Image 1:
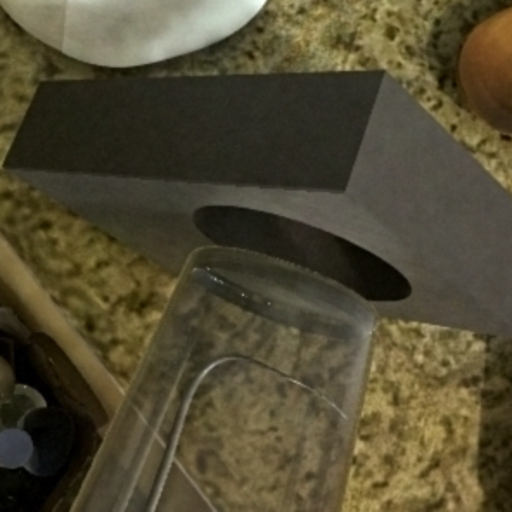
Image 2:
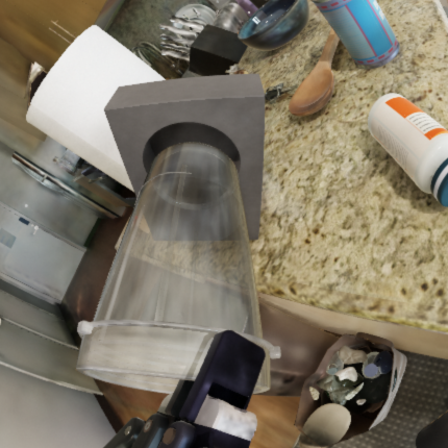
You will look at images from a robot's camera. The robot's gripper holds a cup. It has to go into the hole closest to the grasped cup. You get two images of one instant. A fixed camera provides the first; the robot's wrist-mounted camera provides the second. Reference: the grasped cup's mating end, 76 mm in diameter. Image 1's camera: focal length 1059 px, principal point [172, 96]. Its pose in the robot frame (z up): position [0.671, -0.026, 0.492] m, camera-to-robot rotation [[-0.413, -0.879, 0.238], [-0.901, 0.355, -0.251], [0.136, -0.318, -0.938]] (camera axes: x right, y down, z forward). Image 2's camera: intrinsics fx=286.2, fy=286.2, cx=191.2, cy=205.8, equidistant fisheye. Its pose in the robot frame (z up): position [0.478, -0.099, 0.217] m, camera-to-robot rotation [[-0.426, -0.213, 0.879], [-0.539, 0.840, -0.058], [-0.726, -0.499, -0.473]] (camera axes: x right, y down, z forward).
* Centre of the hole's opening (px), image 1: [299, 255]
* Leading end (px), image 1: [284, 283]
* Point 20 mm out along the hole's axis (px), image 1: [281, 307]
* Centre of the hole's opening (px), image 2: [191, 164]
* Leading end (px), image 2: [193, 176]
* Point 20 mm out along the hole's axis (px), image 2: [188, 180]
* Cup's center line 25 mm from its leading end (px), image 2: [191, 198]
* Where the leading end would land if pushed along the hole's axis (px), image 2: [194, 167]
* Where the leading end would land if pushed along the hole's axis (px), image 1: [293, 257]
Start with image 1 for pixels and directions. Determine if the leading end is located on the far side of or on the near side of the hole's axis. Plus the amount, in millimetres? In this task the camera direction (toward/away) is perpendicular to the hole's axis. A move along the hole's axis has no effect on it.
Far side, 4.8 mm
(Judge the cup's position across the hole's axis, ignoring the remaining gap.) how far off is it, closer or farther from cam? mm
farther, 4.8 mm
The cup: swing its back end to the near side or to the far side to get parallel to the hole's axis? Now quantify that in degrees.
0 degrees
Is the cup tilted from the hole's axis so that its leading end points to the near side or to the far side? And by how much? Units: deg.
0 degrees
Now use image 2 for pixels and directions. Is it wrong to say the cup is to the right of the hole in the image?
No
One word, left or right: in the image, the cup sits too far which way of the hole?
right
